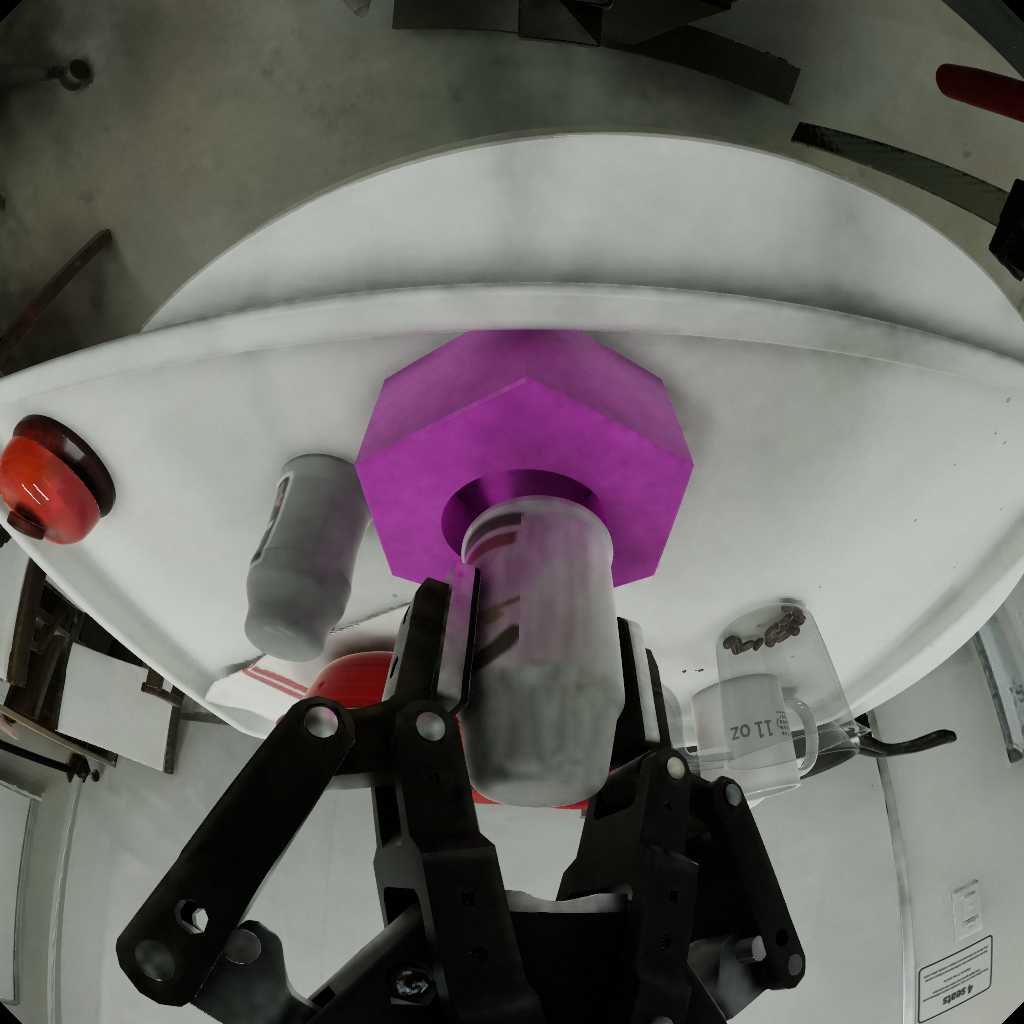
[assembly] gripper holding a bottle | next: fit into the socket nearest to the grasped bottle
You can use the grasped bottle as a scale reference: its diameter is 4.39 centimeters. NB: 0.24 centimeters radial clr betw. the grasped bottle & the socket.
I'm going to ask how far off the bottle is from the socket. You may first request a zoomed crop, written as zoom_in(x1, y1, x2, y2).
zoom_in(200, 330, 790, 920)
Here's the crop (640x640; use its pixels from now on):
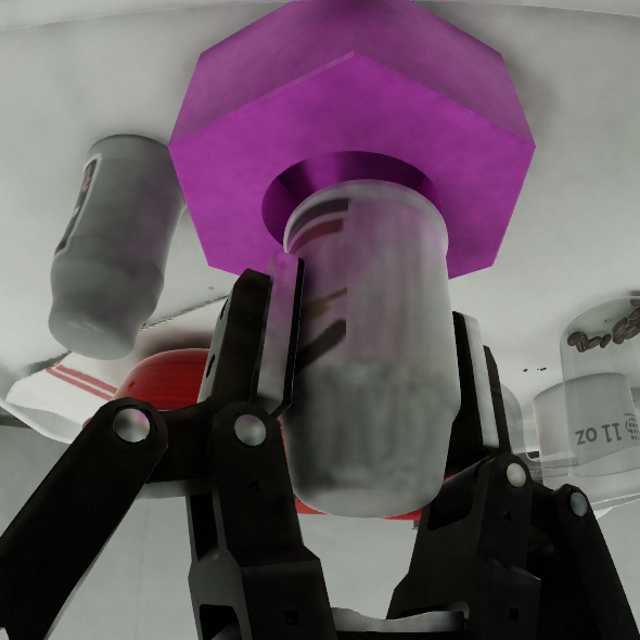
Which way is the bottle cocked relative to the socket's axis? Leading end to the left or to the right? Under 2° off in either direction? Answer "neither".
neither
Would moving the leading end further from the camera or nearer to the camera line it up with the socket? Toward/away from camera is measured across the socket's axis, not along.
nearer
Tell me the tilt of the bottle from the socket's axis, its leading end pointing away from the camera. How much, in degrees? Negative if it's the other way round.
9
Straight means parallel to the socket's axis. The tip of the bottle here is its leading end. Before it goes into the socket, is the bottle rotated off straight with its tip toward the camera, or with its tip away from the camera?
It's rotated with its tip away from the camera.
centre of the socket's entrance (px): (351, 216)
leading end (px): (365, 241)
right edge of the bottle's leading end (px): (446, 240)
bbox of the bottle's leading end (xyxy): [284, 177, 447, 293]
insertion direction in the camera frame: [0.01, -0.75, 0.66]
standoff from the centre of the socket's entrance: 5 mm
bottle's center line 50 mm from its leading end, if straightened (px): (369, 422)
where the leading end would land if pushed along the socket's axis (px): (365, 226)
